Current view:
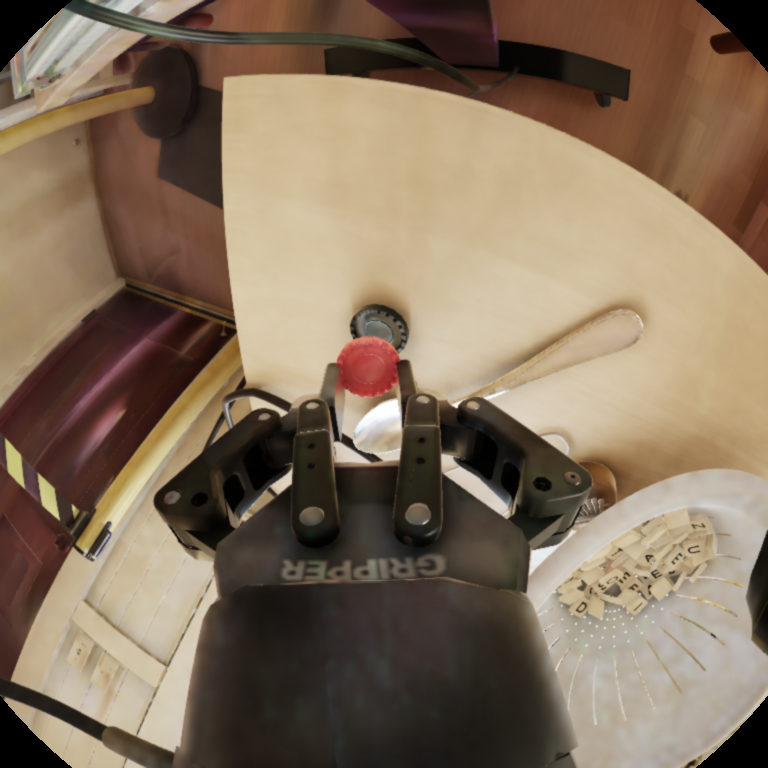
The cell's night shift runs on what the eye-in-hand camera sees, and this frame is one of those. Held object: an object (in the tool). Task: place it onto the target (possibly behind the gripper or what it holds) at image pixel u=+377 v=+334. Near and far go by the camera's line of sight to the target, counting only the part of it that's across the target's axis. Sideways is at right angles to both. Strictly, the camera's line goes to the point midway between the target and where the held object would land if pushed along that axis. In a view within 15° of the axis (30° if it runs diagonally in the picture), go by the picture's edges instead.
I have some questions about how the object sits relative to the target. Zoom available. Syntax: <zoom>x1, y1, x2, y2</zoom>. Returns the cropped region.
<zoom>280, 280, 430, 430</zoom>
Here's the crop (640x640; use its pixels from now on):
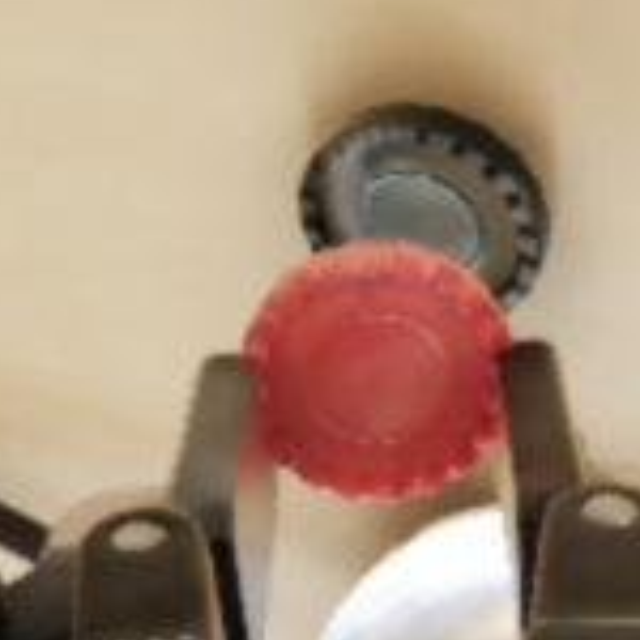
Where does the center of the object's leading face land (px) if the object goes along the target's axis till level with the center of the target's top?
(427, 268)
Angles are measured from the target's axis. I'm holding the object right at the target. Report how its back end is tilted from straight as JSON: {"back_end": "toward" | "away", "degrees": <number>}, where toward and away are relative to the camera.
{"back_end": "toward", "degrees": 23.5}
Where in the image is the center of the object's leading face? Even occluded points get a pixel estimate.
(377, 363)
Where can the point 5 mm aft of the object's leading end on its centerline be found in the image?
(378, 383)
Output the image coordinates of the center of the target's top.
(415, 234)
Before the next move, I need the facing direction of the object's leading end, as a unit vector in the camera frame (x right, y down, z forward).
[-0.06, -0.50, 0.87]
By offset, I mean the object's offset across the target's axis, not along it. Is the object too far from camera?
Yes
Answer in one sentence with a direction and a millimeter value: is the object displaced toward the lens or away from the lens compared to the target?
It is displaced 4.1 mm away from the lens.
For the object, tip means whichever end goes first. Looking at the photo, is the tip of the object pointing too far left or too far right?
It's pointing too far left.
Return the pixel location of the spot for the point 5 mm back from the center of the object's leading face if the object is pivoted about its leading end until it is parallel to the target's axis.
(362, 392)
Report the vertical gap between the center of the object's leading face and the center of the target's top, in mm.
18.5 mm
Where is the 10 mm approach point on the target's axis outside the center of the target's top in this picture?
(388, 283)
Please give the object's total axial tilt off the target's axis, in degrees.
26.5°
